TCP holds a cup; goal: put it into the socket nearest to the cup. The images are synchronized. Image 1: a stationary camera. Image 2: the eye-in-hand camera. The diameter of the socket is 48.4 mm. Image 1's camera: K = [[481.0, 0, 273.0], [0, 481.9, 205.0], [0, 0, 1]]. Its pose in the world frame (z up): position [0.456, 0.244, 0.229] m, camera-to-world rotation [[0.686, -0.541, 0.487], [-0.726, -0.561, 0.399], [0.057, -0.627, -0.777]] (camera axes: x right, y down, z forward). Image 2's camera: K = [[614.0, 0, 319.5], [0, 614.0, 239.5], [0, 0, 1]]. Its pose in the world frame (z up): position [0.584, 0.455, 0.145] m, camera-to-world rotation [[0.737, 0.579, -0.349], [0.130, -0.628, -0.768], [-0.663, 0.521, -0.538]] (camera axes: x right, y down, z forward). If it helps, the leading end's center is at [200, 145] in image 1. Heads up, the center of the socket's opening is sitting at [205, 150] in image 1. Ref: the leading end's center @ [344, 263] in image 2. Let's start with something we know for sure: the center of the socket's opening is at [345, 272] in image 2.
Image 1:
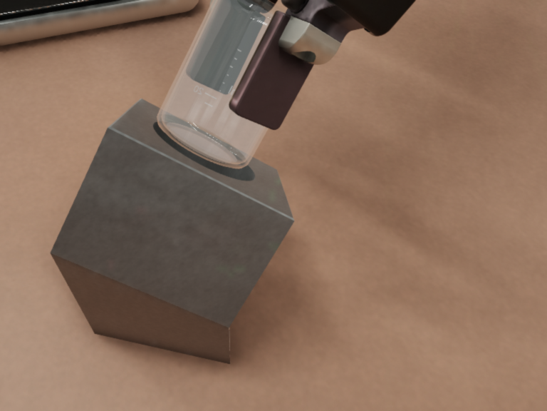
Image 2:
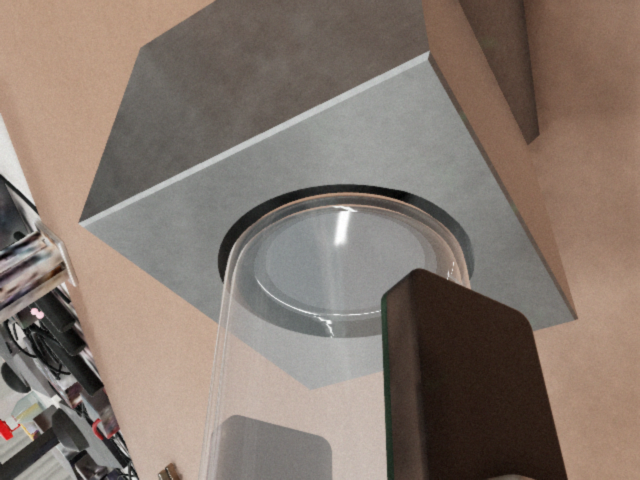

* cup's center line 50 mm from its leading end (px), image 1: [256, 39]
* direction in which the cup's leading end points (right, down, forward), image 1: [-0.50, 0.83, 0.25]
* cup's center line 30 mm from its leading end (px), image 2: [349, 417]
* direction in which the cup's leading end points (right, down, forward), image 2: [0.00, -0.77, 0.64]
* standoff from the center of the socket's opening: 0 mm
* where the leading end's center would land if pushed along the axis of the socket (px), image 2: [344, 262]
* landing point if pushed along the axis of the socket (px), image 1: [200, 146]
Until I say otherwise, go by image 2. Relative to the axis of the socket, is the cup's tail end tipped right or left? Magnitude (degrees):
right, 1°
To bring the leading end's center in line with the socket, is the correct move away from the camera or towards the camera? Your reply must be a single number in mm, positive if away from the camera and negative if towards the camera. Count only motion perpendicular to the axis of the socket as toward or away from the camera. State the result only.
3
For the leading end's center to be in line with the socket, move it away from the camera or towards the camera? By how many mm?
away, 3 mm
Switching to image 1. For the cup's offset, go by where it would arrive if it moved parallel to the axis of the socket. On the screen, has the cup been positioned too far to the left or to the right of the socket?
It has been positioned too far to the left.
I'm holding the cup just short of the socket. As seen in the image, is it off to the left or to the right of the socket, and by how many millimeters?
To the left, 3 mm
